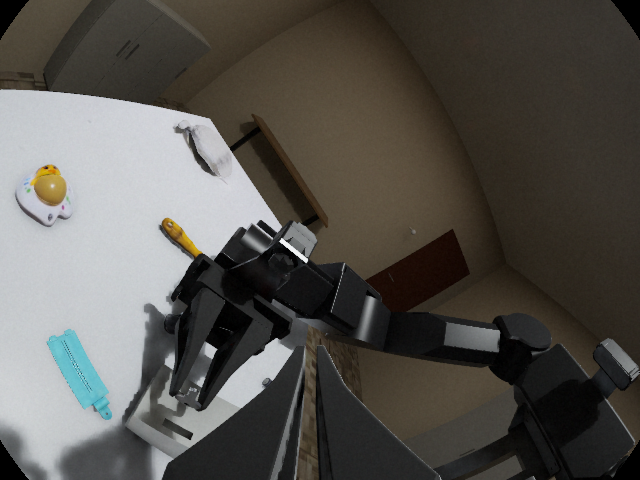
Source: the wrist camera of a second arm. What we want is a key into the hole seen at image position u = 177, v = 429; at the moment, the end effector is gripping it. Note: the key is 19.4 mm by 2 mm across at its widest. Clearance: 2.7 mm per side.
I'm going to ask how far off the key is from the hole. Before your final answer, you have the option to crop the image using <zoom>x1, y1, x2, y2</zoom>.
<zoom>130, 360, 250, 480</zoom>
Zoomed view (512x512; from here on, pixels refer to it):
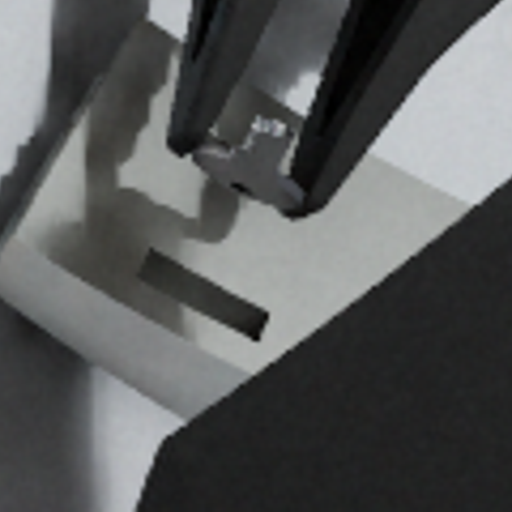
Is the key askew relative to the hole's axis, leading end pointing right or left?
Right
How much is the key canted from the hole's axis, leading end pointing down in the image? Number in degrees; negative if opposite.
-14
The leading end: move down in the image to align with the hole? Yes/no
Yes
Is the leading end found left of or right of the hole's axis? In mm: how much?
5.5 mm left
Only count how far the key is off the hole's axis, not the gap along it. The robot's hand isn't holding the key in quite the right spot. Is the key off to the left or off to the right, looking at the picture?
It's off to the left.
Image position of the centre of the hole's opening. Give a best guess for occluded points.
(204, 296)
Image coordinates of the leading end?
(240, 188)
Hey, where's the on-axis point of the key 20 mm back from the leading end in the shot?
(256, 163)
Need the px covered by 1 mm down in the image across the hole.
4.6
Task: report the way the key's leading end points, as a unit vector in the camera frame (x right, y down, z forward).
[-0.53, 0.69, 0.49]
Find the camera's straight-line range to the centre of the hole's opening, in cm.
22.6 cm
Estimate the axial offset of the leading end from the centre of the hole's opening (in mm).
29.1
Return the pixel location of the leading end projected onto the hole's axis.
(250, 250)
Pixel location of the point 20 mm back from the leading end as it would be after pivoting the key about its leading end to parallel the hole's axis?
(279, 145)
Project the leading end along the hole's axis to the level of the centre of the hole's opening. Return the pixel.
(195, 240)
